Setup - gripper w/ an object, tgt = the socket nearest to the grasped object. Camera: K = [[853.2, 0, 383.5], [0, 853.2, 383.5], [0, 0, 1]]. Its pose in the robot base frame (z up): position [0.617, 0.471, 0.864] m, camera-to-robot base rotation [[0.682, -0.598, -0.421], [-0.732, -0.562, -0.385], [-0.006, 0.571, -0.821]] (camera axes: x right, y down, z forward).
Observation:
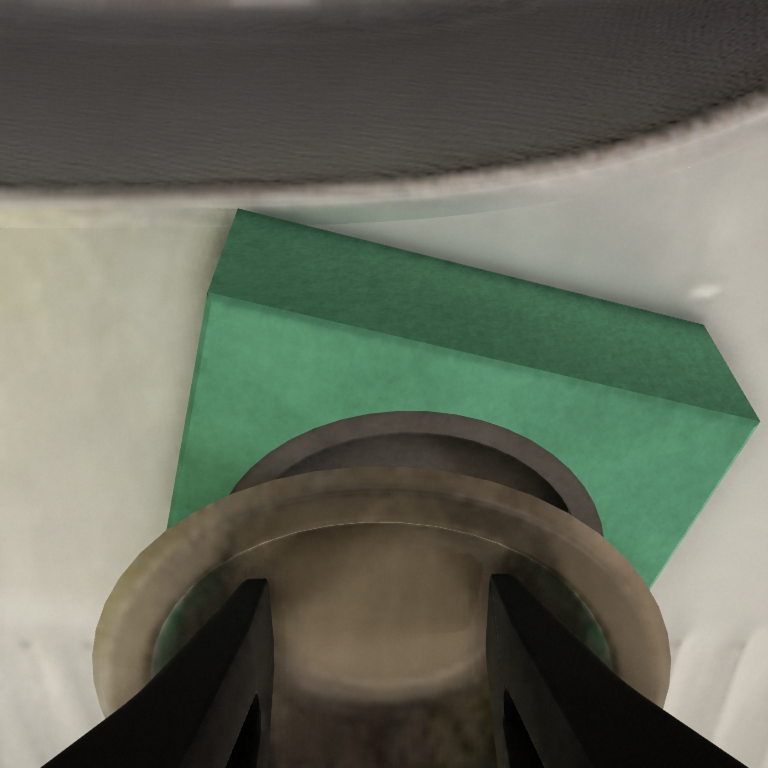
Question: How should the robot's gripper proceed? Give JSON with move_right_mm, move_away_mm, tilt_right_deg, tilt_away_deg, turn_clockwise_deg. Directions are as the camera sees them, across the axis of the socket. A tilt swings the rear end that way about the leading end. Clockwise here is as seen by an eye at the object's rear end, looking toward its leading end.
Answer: {"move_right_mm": 3.9, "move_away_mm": 10.6, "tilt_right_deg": 0, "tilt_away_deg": 4, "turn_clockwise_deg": 0}
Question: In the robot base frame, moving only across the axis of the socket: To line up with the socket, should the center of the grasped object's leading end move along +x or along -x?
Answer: -x
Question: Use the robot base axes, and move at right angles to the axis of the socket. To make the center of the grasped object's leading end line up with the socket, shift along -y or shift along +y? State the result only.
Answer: -y
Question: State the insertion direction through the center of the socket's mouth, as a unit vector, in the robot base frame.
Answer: [0.00, 0.00, -1.00]
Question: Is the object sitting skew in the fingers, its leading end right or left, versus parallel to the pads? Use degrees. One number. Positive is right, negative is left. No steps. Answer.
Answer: 1
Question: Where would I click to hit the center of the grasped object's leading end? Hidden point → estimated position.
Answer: (382, 595)
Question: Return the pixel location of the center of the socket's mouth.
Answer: (407, 566)
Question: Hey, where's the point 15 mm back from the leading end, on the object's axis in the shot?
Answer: (381, 683)
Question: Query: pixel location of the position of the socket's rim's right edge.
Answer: (578, 565)
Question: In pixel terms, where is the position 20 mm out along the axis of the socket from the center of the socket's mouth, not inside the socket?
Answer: (410, 672)
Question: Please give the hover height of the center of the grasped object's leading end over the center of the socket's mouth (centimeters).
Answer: 1.52 cm
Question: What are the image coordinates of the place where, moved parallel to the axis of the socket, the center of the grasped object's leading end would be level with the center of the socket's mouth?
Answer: (382, 518)
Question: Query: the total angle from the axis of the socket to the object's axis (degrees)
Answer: 4 degrees
